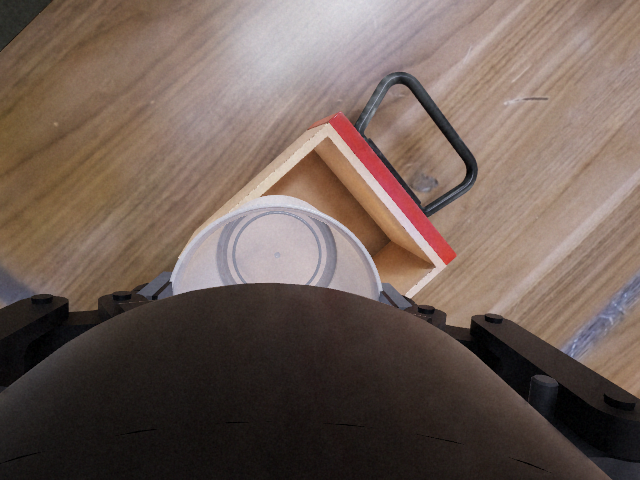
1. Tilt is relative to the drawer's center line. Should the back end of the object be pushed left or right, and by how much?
Right, 4°
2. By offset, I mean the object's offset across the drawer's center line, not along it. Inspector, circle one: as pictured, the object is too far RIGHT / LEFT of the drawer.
Left
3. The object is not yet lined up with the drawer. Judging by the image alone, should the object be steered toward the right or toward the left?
Toward the right
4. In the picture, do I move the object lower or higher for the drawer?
Move it lower in the picture.
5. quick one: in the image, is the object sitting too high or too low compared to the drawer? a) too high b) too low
a
